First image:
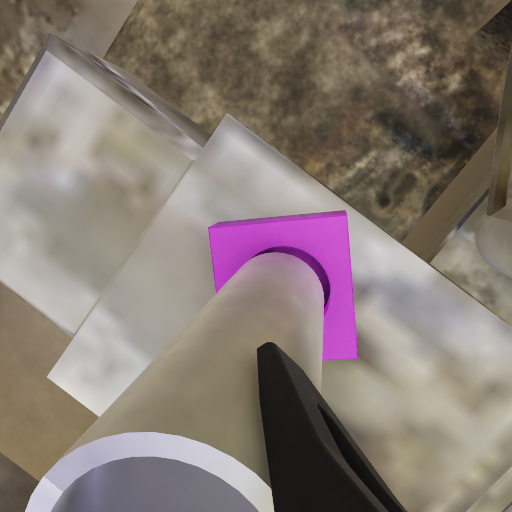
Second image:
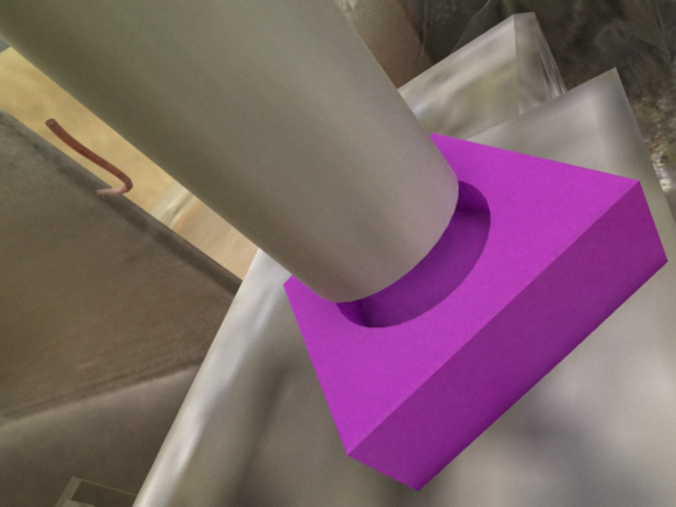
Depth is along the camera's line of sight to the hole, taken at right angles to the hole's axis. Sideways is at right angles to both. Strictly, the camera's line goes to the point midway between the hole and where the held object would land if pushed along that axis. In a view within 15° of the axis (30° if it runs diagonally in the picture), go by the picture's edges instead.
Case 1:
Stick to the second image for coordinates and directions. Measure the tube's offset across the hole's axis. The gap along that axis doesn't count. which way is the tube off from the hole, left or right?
left
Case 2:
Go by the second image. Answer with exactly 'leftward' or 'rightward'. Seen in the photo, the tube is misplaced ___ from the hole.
leftward
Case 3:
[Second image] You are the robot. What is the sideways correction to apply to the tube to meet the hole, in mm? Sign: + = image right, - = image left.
+1.2 mm
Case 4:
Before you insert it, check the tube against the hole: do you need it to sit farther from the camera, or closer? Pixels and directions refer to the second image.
Closer
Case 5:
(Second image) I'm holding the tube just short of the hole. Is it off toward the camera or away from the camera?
It's off away from the camera.
